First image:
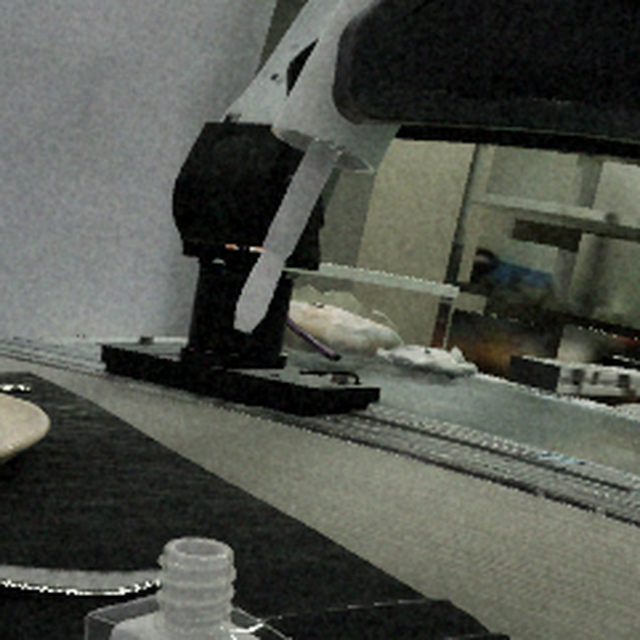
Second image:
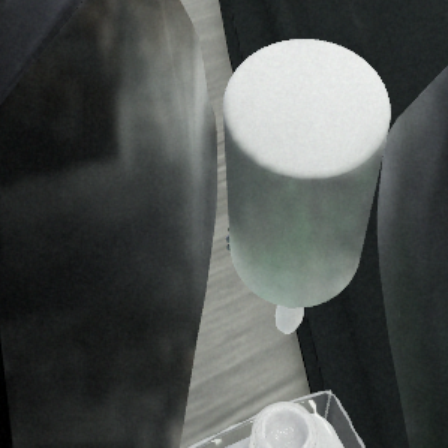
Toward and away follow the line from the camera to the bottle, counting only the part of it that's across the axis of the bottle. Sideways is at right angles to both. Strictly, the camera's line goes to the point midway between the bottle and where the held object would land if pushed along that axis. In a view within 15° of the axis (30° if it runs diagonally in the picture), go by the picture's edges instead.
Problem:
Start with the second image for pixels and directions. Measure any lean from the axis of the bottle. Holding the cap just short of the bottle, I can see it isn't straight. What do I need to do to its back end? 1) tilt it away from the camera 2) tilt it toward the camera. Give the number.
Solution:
1
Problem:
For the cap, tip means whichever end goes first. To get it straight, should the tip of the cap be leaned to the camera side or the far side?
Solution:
Lean it 14° to the camera side.
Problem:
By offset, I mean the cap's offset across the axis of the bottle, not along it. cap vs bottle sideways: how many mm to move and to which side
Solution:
1.8 mm, right
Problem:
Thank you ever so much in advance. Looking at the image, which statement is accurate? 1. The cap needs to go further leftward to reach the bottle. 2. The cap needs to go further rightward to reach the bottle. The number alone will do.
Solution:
2
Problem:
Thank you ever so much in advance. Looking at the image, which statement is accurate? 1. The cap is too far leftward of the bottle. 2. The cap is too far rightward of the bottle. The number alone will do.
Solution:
1
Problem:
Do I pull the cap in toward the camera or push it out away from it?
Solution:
Push it out away from the camera, 1.9 mm.
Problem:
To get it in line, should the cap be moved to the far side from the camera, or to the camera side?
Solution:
To the far side from the camera, 1.9 mm.
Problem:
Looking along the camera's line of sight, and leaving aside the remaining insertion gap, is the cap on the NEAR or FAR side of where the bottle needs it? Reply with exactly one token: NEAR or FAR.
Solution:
NEAR
